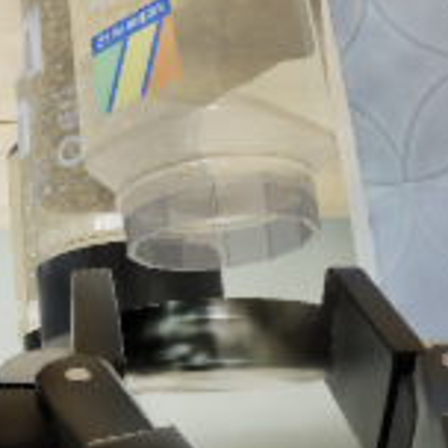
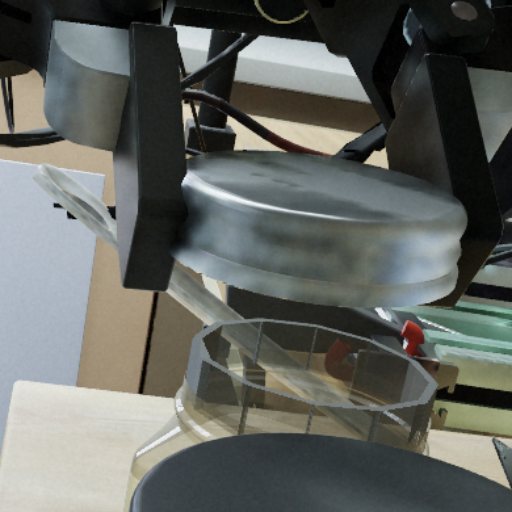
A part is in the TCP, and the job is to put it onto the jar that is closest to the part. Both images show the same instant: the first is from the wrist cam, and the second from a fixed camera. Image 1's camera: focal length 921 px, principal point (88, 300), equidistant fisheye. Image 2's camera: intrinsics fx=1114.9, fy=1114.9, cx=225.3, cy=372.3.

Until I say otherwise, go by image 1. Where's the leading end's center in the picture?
(216, 320)

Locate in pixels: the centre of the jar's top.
(223, 244)

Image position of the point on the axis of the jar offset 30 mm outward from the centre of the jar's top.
(240, 397)

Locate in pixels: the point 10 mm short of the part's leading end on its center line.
(218, 373)

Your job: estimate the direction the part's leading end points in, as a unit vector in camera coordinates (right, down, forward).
[-0.02, -0.98, 0.20]

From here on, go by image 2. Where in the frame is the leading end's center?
(309, 257)

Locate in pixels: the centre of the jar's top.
(314, 360)

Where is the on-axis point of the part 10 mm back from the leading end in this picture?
(319, 192)

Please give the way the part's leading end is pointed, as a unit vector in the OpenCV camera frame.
[-0.12, 0.92, 0.38]

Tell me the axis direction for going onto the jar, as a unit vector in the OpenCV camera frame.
[-0.17, 0.93, 0.34]

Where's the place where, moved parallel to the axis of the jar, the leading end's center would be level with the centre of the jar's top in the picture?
(289, 352)

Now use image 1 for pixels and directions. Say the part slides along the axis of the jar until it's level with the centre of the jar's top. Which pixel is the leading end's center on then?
(207, 242)

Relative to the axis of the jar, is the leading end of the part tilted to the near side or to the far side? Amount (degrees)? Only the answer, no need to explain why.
Near side, 1.2°

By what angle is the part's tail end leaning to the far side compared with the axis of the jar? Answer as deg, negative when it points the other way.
+1.2

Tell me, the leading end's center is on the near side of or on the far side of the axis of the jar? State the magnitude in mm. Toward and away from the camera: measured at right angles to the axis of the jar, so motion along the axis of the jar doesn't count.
Near side, 2.9 mm

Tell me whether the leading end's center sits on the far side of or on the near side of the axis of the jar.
Near side

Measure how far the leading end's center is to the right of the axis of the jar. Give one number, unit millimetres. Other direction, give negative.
-3.0

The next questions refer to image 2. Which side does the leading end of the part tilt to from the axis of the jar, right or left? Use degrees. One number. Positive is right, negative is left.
+2.4

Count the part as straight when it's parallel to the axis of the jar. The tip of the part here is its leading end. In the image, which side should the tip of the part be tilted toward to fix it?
Left

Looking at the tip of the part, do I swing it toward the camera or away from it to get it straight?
Toward

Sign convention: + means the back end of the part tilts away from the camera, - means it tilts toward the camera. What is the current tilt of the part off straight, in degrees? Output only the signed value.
-2.8
